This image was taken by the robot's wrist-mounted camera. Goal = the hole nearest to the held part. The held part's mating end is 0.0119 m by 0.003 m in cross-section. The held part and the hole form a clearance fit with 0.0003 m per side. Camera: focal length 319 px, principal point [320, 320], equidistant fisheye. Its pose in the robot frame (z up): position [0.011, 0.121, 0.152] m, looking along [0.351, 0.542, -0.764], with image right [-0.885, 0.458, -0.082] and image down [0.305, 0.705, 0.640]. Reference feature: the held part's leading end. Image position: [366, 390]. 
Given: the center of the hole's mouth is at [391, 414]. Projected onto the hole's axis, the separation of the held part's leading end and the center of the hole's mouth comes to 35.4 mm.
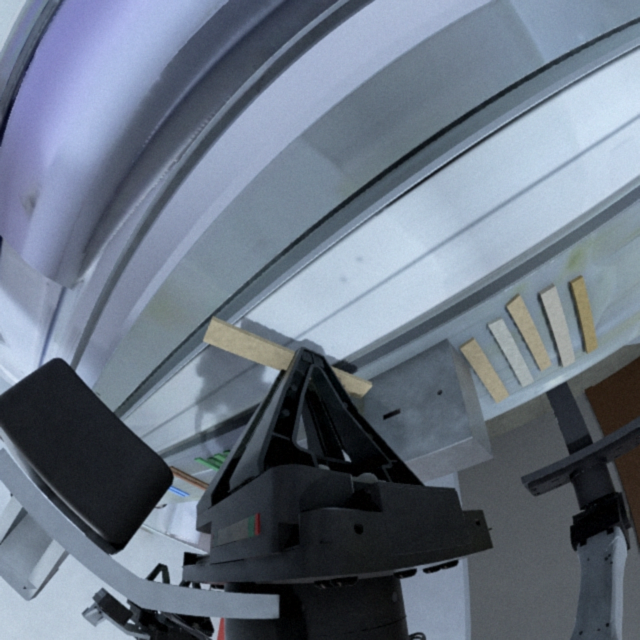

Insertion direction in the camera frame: [0.68, 0.59, 0.43]

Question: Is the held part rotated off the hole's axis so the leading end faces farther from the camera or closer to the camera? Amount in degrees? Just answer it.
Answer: 2° closer

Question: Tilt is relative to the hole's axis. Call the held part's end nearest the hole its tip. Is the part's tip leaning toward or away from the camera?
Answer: It's leaning toward the camera.

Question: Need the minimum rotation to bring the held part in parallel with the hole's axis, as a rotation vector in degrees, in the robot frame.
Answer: [8, 2, -13]

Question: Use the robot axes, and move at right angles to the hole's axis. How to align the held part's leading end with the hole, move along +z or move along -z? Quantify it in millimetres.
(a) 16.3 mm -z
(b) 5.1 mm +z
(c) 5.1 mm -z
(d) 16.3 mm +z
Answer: c
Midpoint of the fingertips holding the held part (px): [300, 364]

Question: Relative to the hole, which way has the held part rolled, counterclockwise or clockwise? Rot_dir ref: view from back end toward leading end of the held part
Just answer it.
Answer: Counterclockwise

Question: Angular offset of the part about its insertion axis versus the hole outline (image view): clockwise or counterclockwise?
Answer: counterclockwise
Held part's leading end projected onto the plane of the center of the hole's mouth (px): [400, 417]
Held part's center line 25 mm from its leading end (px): [329, 377]

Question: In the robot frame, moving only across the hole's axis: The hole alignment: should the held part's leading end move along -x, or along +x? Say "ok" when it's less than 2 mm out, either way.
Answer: +x
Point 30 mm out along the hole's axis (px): [363, 392]

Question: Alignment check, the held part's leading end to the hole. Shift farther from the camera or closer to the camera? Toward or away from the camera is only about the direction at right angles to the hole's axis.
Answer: Farther

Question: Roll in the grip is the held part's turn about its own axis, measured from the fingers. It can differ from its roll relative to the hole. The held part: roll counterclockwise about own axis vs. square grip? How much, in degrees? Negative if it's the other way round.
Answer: +5
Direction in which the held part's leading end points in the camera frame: [0.83, 0.38, 0.41]
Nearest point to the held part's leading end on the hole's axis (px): [357, 388]
